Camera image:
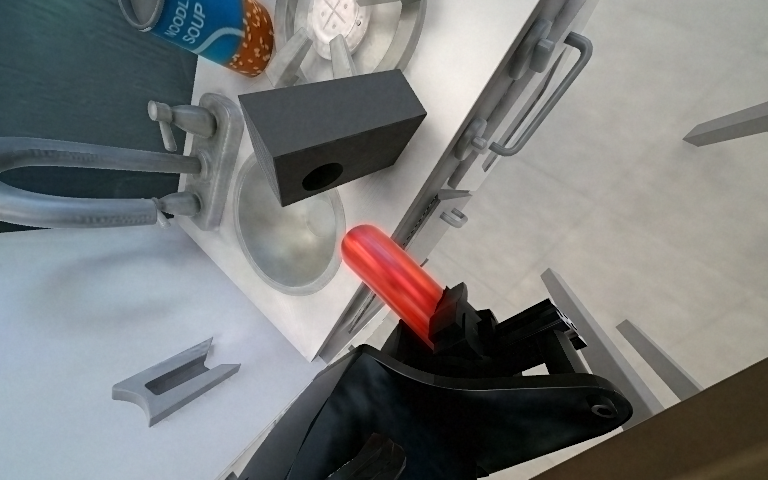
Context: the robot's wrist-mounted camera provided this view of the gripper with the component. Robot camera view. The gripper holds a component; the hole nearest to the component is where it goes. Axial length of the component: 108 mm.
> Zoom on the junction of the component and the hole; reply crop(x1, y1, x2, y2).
crop(180, 40, 510, 370)
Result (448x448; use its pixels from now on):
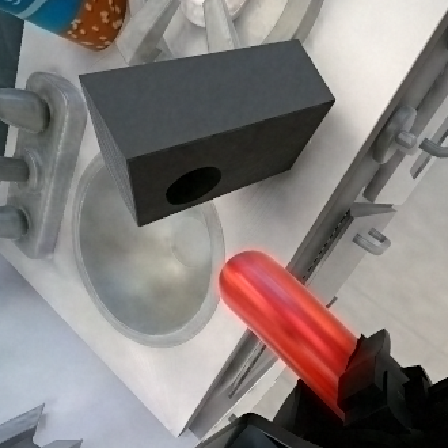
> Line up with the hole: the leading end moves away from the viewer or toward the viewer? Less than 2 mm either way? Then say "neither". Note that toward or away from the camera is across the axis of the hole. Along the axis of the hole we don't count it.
away
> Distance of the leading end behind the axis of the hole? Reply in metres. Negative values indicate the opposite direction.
-0.0123
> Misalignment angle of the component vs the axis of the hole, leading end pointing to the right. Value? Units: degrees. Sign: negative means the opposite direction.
-15
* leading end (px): (228, 260)
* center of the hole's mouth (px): (194, 186)
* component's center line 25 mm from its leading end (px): (274, 306)
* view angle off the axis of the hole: 66 degrees
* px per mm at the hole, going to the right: 2.3
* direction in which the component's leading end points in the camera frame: [-0.71, -0.70, 0.03]
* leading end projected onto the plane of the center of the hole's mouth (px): (181, 178)
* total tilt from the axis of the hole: 15 degrees
